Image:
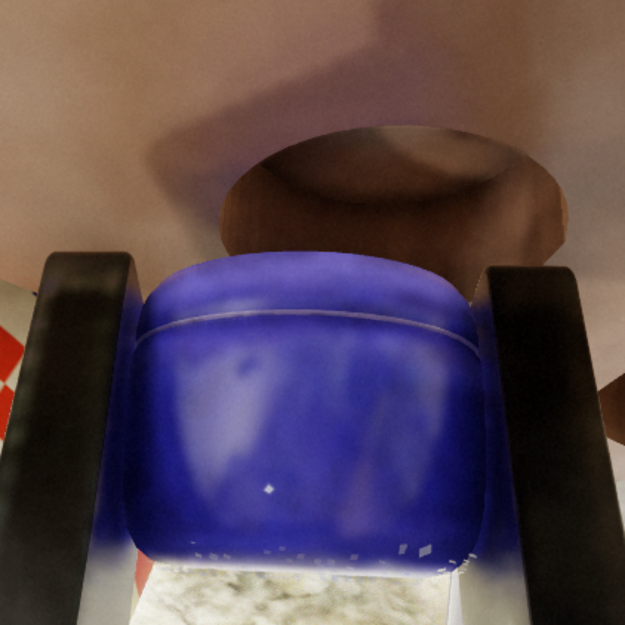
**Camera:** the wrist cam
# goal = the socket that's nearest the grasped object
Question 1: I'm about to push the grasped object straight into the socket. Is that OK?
No. Tilt the grasped object's rear end 10° nearer to the camera, pivoting on its leading end. Move the grasped object 7.5 mm to the right and 1.9 mm further from the camera. Then push it straight in.
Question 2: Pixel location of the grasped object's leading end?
(305, 304)
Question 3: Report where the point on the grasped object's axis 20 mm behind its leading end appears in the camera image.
(299, 532)
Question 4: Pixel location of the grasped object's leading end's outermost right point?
(471, 306)
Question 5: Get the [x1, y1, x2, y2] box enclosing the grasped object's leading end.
[144, 246, 472, 346]
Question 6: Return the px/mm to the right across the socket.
10.7
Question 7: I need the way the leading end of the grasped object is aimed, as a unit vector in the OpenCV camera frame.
[0.04, -0.97, 0.25]
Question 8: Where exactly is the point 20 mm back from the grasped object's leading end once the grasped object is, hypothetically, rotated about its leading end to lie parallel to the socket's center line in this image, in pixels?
(295, 525)
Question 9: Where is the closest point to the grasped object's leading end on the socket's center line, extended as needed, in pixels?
(389, 316)
